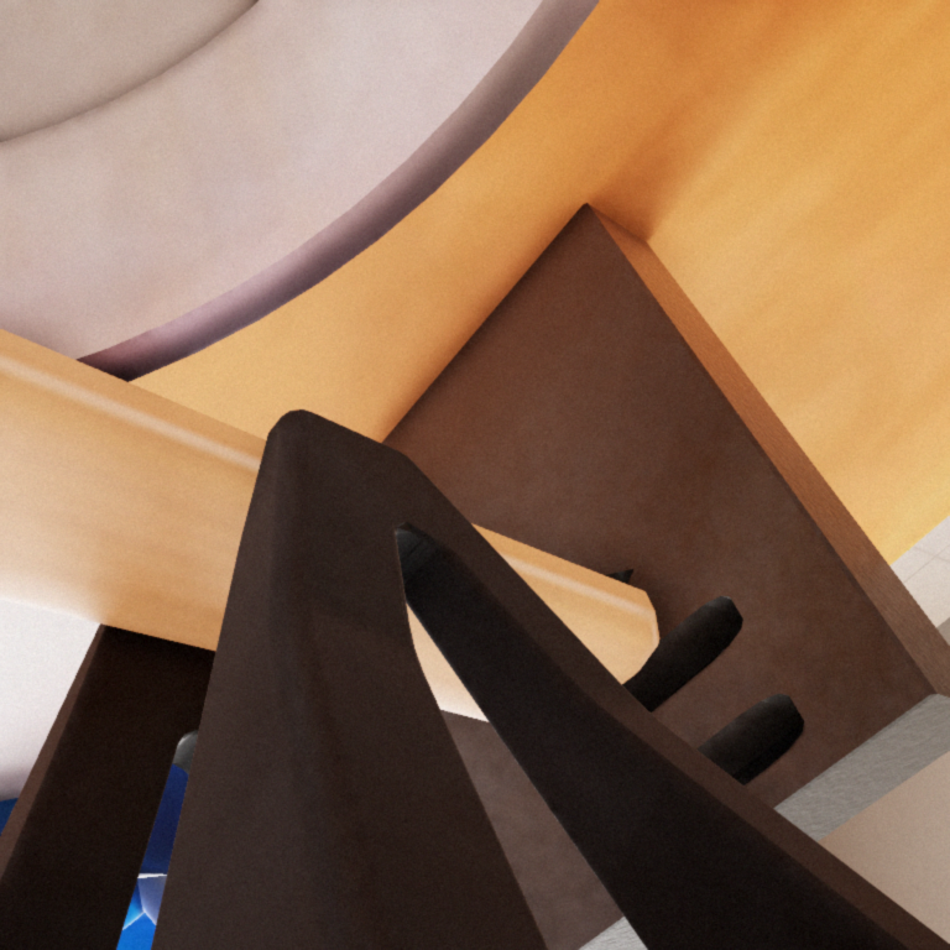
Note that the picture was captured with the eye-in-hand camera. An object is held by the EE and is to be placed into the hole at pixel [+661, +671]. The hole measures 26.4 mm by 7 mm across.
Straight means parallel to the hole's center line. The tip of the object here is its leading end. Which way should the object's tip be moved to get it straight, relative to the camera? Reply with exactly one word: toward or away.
toward
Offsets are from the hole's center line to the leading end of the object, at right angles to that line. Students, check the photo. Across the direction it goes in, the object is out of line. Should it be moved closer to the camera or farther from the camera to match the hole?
Closer
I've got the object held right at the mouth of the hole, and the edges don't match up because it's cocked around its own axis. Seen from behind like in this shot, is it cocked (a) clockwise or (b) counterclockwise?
a
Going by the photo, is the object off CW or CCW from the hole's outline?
It's off 2° CW.
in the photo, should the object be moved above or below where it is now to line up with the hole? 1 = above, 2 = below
1
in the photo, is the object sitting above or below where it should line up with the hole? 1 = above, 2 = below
2
